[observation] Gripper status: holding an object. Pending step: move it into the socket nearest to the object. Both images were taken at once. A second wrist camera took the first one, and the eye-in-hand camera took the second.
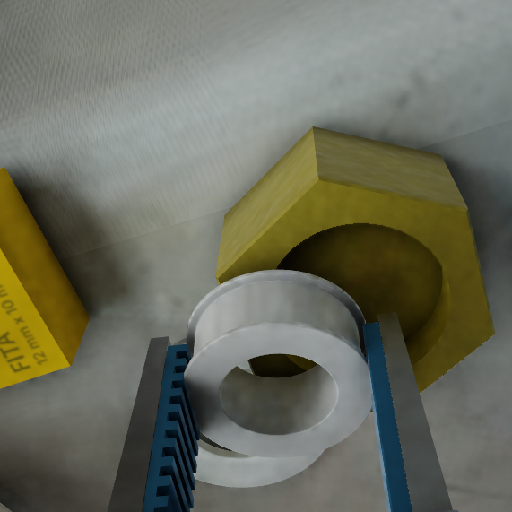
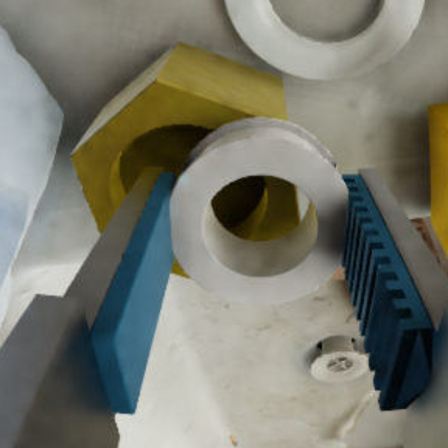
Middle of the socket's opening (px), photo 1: (357, 307)
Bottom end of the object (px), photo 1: (276, 339)
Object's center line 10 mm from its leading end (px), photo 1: (277, 375)
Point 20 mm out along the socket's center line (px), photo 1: (366, 363)
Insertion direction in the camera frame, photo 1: [0.03, -0.45, 0.89]
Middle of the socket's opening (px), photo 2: (187, 197)
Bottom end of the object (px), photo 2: (259, 197)
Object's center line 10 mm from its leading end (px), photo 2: (260, 216)
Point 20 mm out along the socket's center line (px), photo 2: (174, 253)
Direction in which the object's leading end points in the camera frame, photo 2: [0.00, -0.33, 0.95]
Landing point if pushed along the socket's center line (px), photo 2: (259, 187)
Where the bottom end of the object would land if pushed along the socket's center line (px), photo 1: (276, 328)
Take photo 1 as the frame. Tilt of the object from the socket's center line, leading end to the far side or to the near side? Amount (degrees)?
Near side, 11°
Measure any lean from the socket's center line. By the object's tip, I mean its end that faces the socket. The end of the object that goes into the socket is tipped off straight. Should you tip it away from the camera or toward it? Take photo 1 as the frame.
away
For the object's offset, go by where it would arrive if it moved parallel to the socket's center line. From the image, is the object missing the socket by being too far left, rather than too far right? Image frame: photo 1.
Yes
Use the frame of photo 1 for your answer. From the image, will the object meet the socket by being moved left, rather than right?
No
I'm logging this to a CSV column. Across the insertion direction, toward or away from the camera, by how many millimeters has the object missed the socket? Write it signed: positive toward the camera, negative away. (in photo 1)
-3.9
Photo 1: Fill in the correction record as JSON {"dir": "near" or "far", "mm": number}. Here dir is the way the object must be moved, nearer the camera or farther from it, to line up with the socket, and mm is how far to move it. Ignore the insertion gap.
{"dir": "near", "mm": 3.9}
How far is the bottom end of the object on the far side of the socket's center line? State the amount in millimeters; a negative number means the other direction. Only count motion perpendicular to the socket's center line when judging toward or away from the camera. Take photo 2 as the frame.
-5.0
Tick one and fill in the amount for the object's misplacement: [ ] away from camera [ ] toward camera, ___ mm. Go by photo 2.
Toward camera, 5.0 mm
